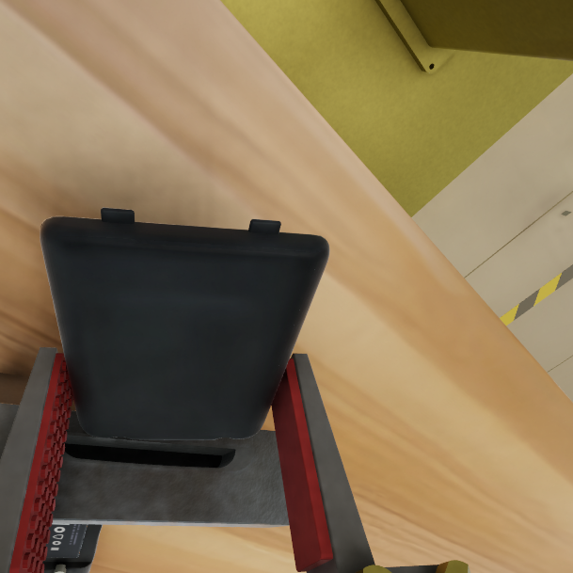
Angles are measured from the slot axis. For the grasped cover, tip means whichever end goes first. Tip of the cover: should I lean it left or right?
Left.

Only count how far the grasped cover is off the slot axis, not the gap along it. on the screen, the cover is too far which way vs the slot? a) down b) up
b

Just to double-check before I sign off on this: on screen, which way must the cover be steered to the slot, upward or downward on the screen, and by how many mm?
Downward, 5 mm

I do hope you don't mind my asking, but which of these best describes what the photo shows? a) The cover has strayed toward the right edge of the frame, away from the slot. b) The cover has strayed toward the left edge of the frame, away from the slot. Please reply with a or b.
a

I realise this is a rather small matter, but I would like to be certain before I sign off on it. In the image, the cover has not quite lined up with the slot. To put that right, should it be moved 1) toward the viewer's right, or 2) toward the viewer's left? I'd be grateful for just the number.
2

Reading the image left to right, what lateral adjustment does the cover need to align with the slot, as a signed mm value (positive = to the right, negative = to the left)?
-5 mm

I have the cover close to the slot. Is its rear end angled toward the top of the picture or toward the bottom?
Top

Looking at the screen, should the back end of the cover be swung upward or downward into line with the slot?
downward
